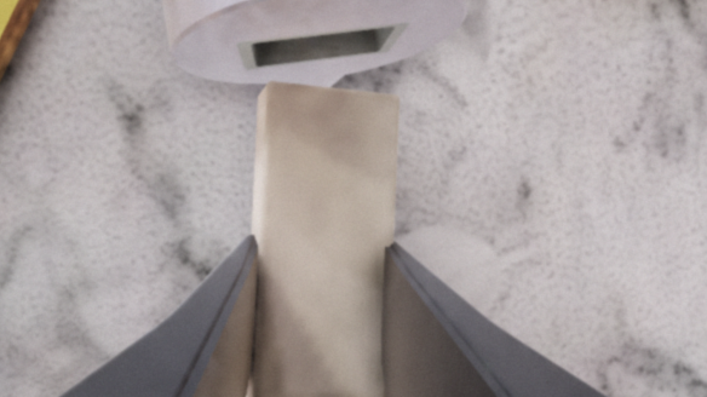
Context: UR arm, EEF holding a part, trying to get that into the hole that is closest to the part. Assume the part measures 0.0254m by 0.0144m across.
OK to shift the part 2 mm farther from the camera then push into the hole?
No. Tilt the part's rear end 11° right, pivoting on its leading end. Twist it 11° counterclockwise, as seen from its rear end. Then make that move, and slide it straight in.
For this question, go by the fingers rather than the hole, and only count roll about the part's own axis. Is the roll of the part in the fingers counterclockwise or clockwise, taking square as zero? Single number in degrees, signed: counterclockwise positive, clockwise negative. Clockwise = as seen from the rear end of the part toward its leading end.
-12
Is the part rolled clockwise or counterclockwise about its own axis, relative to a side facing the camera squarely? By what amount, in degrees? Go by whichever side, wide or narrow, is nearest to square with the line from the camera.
15° clockwise
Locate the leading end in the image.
[327, 94]
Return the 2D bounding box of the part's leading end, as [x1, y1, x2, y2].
[257, 79, 401, 105]
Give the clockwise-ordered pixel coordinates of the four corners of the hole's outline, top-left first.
[250, 43], [396, 26], [378, 51], [256, 66]
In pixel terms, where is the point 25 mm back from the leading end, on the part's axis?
[321, 221]
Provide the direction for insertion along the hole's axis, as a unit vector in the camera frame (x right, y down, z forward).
[-0.15, -0.99, -0.01]
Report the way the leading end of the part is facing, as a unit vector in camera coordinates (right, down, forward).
[0.05, -1.00, 0.01]
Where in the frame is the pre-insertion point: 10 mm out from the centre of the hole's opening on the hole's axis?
[328, 97]
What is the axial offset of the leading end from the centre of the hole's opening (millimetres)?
10
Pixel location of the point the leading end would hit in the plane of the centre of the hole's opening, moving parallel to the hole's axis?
[319, 45]
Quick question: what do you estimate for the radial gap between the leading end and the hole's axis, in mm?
2
